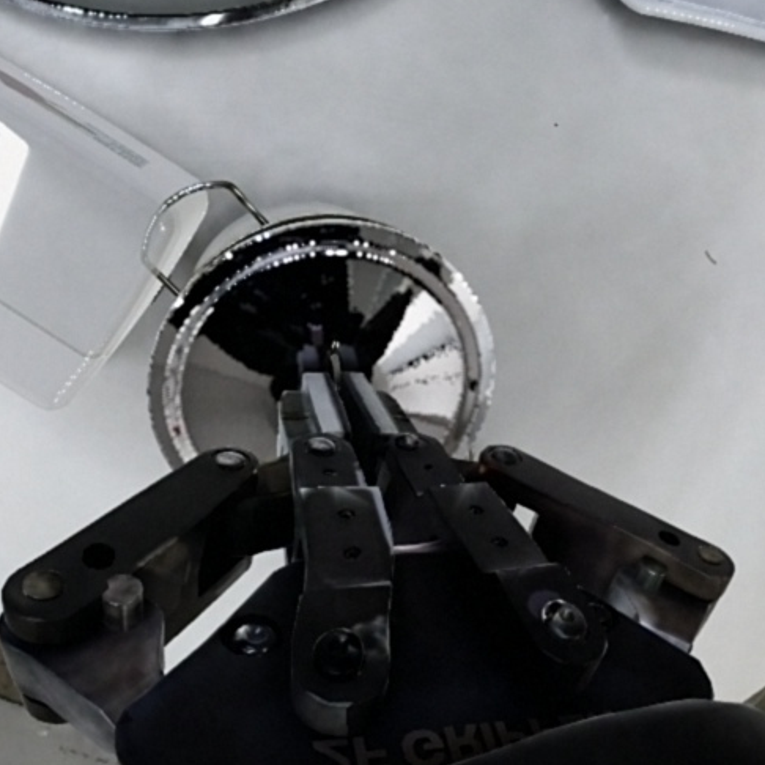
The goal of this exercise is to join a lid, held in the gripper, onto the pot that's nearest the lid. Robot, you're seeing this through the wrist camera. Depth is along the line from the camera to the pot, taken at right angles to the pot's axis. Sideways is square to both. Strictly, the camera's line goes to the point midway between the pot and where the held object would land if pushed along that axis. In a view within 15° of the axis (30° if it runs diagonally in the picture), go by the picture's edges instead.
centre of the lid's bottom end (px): [326, 394]
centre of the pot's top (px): [323, 384]
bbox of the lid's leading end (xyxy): [147, 219, 492, 530]
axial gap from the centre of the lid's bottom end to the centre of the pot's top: 5.8 mm
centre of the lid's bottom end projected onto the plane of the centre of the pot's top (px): [323, 386]

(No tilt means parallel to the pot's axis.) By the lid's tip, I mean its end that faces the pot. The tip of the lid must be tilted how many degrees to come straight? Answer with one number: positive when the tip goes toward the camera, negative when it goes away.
-4°
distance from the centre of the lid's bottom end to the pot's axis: 0.7 mm
